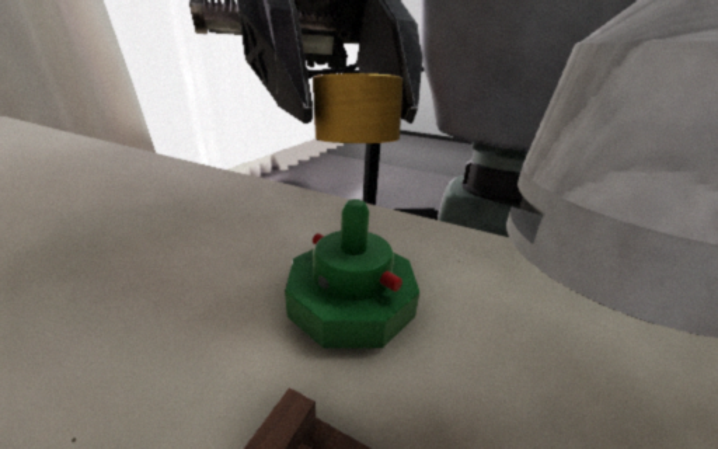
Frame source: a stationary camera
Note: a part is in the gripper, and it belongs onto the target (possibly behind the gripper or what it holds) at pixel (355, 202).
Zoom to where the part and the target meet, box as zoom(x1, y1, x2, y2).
zoom(240, 80, 460, 300)
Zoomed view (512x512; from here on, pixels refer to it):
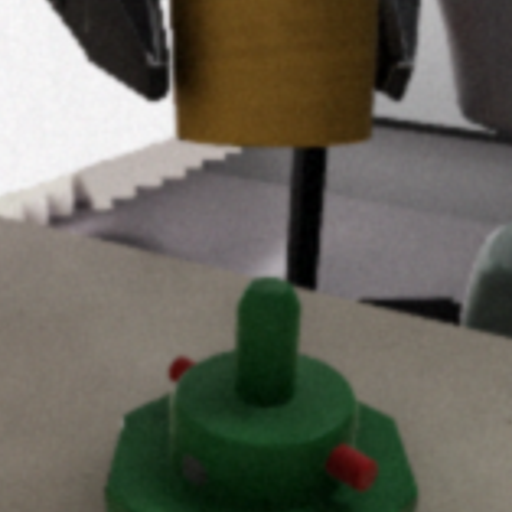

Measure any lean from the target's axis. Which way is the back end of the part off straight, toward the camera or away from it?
Away from the camera, by 7°.

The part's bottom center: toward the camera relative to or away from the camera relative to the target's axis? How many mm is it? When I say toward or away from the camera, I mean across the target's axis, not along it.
Away, 7.3 mm

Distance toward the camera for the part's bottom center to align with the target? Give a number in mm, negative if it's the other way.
7.3

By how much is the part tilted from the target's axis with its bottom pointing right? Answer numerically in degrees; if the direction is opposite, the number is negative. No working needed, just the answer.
2

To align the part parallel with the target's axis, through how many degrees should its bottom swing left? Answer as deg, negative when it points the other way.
2

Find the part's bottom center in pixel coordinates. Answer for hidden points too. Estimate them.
[273, 136]

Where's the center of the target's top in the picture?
[270, 284]

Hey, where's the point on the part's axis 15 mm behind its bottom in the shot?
[273, 12]

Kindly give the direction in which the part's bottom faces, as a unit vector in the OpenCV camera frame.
[-0.01, 0.93, 0.36]

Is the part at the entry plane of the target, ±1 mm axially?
No

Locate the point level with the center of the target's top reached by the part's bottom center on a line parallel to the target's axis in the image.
[267, 264]
